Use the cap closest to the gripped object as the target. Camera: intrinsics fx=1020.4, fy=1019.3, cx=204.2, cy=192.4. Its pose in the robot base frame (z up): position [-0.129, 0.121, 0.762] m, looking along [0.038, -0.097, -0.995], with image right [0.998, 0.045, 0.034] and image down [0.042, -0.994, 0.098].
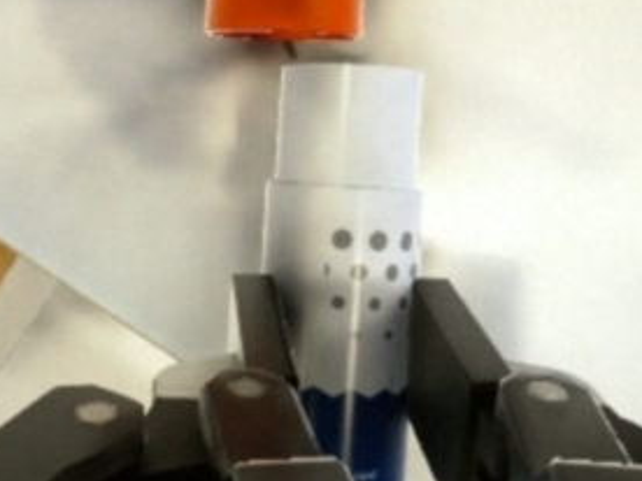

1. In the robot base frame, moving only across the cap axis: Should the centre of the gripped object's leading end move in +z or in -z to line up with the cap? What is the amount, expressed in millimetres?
Hard to tell from this view: somewhere between 15 mm -z and 1 mm -z. I'd look again from closer, or from another side.

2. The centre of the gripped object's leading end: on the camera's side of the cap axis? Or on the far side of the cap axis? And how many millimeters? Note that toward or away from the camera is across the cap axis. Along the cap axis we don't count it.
Hard to tell from this view: probably between 9 mm to the camera's side and 18 mm to the far side. A closer look or another angle would help.

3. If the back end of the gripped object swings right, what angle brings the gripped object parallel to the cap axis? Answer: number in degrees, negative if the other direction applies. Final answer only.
1

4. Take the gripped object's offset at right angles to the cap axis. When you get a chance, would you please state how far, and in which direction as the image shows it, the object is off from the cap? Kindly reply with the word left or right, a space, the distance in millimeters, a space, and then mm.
right 12 mm

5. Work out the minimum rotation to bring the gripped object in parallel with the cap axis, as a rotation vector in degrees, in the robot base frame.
[4, 0, 1]

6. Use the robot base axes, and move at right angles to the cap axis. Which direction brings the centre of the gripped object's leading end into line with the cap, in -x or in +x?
-x

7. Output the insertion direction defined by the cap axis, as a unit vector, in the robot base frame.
[-0.01, 1.00, 0.00]

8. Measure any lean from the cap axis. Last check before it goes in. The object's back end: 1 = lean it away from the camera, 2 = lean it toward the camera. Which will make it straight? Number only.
1

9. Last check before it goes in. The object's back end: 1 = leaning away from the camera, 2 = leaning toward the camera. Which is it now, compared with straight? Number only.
2
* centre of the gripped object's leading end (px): (351, 71)
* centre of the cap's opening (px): (282, 36)
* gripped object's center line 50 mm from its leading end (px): (333, 364)
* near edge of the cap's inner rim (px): (280, 31)
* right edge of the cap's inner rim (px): (355, 38)
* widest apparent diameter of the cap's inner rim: 143 px
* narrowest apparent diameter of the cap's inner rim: 8 px
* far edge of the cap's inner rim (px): (285, 39)
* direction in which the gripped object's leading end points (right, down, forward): [0.06, -1.00, -0.03]
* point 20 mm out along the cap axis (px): (278, 151)
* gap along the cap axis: 6 mm
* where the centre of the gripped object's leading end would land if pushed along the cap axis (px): (353, 36)
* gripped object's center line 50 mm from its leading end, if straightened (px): (337, 360)
